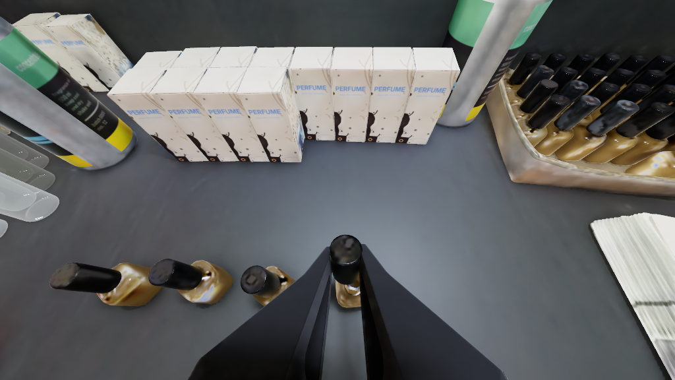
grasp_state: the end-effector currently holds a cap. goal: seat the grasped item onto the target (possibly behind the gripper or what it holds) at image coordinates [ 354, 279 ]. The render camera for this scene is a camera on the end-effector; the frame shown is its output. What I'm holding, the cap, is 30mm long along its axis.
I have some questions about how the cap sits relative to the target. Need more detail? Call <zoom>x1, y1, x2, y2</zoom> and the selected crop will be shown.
<zoom>290, 240, 390, 340</zoom>
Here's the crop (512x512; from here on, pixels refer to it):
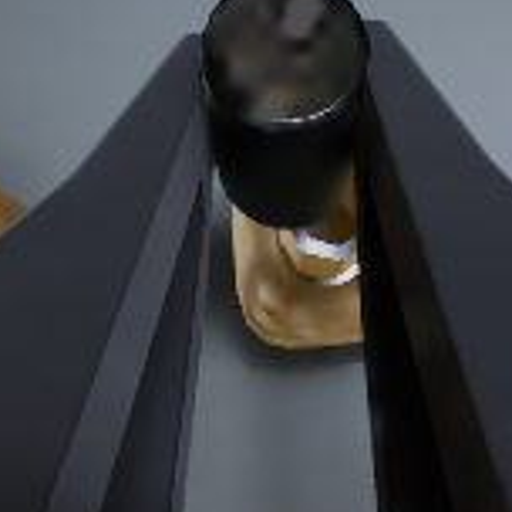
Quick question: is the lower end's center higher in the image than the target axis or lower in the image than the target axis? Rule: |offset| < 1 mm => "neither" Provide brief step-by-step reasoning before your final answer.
Lower end at (286, 158), target at (331, 204)
Gap along the axis ≈ 5.7 mm
Pushed straight on, it lands at (285, 167)
Its miss has a component of 37.0 px up in the image
Scale that way ≈ 9.27 px/mm
Offset = 37.0 / 9.27 = 4.0 mm
Answer: higher
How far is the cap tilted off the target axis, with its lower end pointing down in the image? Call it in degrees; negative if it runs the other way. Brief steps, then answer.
Lower end at (286, 158)
20 mm back along its center line: (285, 86)
If it were straight, that would be at (286, 120)
The difference has a component of 34.2 px up in the image
At about 10.64 px/mm, that's 34.2 / 10.64 = 3.2 mm
Its top leans asin(3.2 / 20) = 9° that way, so its lower end points down in the image
Answer: 9
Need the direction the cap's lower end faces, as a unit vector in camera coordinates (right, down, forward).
[0.03, 0.64, 0.76]
